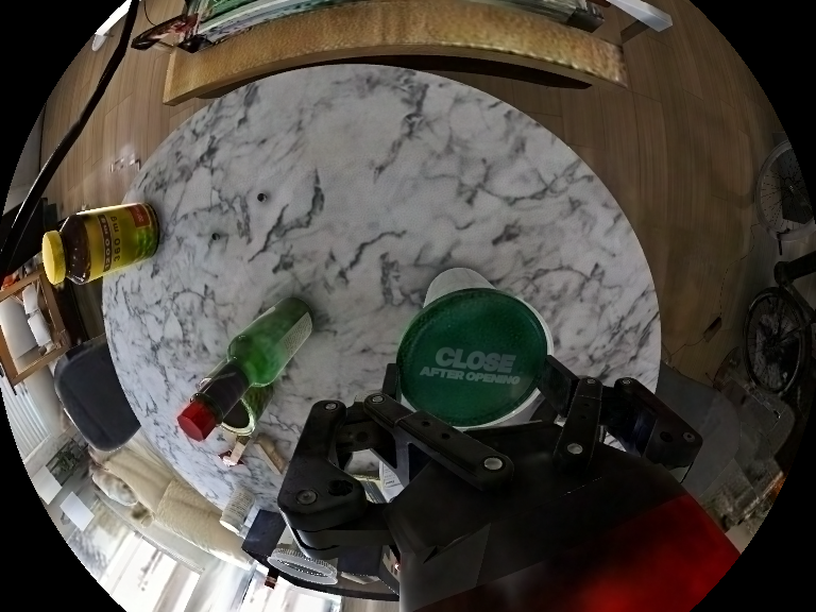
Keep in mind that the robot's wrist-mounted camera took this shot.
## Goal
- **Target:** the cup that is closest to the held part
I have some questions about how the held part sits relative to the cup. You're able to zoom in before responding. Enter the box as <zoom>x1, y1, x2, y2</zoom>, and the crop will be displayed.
<zoom>300, 170, 580, 450</zoom>
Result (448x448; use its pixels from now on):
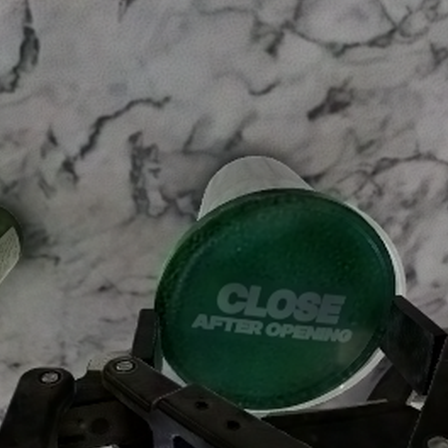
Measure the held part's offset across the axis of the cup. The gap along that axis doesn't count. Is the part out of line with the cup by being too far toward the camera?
Yes
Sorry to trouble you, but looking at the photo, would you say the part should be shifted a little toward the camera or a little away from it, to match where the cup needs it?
away
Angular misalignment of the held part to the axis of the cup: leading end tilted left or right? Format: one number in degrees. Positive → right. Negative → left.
-4
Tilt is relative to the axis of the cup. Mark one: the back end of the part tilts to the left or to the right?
right
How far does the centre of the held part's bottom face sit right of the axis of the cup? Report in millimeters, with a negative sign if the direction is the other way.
-1.6
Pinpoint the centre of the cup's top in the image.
[285, 321]
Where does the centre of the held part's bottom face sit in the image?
[276, 307]
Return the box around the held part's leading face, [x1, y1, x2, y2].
[154, 188, 388, 399]
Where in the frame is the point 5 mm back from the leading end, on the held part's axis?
[279, 314]
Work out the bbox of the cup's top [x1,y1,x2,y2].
[154, 197, 407, 414]
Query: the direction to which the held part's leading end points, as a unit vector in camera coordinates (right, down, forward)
[0.01, -0.32, 0.95]
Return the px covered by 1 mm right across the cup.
2.7
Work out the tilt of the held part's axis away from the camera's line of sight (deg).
32
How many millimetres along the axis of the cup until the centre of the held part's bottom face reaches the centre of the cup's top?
3.4 mm
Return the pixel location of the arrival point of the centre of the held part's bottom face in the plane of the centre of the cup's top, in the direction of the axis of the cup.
[275, 302]
